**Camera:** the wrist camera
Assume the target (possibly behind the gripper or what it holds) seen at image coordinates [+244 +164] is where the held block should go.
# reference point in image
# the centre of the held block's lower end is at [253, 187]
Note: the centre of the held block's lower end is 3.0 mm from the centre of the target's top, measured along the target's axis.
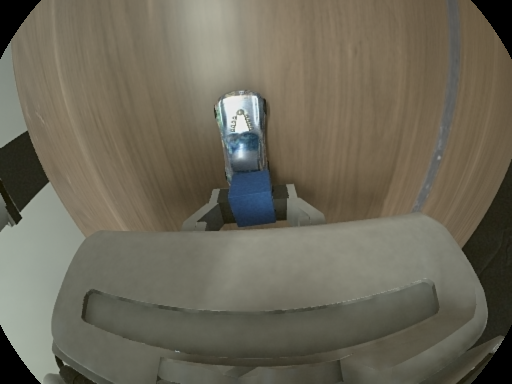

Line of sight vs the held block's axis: 35 degrees
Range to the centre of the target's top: 13.2 cm
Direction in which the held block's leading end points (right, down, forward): [0.00, -0.59, 0.81]
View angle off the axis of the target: 28 degrees
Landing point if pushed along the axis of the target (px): [253, 185]
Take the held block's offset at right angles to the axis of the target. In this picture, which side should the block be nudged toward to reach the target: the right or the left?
It should be nudged toward the left.
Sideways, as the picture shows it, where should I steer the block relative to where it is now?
Further left
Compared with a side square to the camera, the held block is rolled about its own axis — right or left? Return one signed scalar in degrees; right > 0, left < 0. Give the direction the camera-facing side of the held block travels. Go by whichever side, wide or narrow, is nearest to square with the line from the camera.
-12
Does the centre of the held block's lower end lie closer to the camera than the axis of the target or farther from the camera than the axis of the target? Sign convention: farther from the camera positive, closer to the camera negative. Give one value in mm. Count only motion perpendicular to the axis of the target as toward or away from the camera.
16
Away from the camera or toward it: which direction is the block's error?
Away from the camera.
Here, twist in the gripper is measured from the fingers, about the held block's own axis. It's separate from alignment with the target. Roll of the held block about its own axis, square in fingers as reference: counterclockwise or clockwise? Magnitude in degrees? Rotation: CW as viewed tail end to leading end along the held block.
Counterclockwise, 6 degrees
